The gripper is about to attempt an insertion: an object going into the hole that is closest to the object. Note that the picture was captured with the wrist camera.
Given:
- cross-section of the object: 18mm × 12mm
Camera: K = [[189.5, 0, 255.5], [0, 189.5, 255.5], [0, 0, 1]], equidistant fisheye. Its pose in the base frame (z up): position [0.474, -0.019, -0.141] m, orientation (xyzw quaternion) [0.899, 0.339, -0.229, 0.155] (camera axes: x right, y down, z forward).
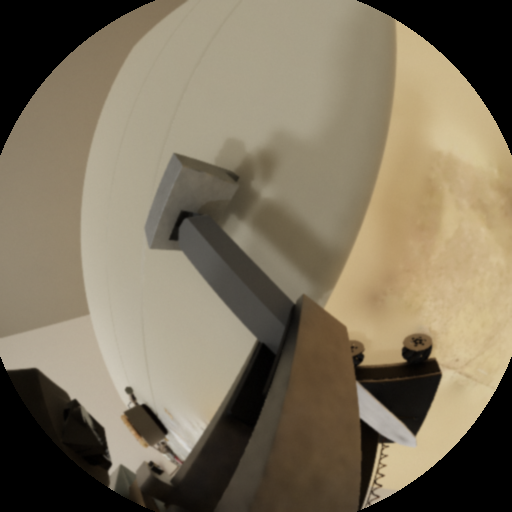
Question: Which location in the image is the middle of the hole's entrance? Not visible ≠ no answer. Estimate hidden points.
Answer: [185, 227]
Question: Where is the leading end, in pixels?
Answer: [189, 226]
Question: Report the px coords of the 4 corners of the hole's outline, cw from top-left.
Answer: [181, 210], [202, 214], [189, 241], [168, 240]
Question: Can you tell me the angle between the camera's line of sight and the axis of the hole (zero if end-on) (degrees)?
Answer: 42
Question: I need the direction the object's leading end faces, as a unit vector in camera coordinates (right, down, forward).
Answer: [-0.68, -0.67, 0.30]
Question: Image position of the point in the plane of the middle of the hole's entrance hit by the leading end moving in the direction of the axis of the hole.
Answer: [186, 221]
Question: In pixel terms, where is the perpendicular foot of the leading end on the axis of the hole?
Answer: [187, 232]
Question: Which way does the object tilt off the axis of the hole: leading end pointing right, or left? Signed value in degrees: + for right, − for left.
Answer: -10
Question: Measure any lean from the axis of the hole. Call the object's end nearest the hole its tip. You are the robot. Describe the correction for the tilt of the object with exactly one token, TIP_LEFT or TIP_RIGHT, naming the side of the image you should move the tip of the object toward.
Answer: TIP_RIGHT
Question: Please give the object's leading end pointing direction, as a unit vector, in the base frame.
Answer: [-1.00, -0.01, 0.02]
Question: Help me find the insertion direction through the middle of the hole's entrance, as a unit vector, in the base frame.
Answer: [-0.97, 0.00, -0.22]
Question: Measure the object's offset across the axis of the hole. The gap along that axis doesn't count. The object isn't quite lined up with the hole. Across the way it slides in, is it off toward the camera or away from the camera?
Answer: toward
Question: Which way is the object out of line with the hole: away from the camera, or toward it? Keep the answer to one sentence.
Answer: It is out of line toward the camera.
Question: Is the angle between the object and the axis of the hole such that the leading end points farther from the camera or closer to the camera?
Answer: Closer
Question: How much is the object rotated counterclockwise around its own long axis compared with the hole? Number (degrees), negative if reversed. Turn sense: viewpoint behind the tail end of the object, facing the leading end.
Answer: 11
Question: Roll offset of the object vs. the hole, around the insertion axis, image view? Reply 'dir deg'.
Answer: ccw 11
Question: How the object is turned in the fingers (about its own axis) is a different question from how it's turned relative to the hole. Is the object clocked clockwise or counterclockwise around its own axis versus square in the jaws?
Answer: Counterclockwise
